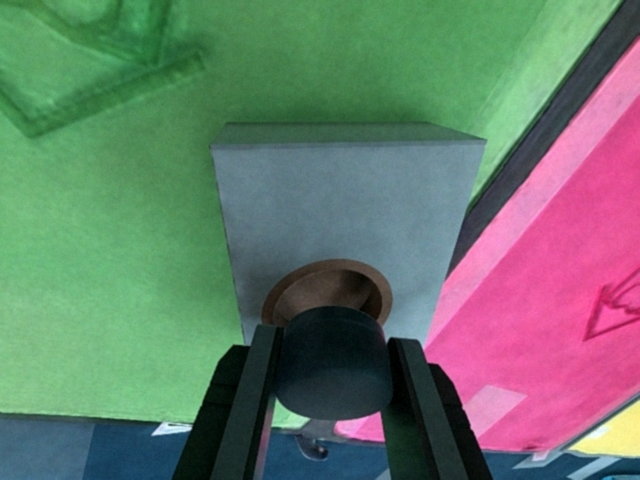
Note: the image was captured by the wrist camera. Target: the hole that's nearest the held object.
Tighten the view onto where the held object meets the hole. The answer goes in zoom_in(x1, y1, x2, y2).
zoom_in(200, 230, 420, 450)
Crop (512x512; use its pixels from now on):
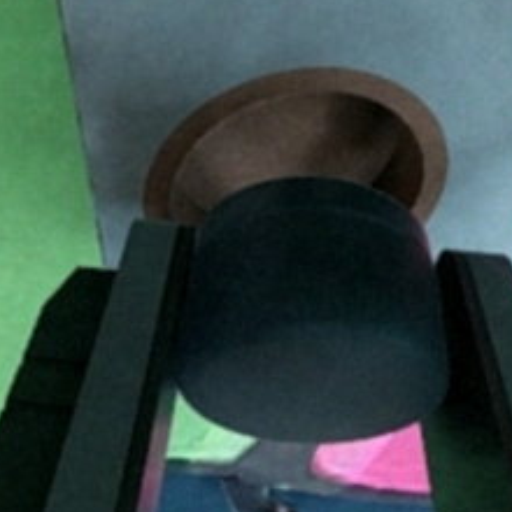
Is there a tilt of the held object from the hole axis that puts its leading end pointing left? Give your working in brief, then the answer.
Leading end at (310,246)
10 mm back along its center line: (311,324)
If it were straight, that would be at (328,316)
The difference has a component of 18.3 px left
At about 8.83 px/mm, that's 18.3 / 8.83 = 2.1 mm
Its rear end leans asin(2.1 / 10) = 12° that way, so its leading end points right
Answer: no
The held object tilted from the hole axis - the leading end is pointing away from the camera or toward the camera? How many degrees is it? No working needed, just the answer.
toward, 6°
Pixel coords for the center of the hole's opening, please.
(300,194)
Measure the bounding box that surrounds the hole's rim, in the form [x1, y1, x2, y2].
[170, 91, 423, 280]
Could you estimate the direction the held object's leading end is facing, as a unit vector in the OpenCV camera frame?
[0.02, -0.62, 0.78]
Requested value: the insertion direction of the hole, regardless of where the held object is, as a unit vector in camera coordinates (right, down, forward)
[-0.17, -0.50, 0.85]
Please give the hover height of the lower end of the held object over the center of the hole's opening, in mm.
8.6 mm
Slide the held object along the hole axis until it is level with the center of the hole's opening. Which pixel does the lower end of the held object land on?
(297,196)
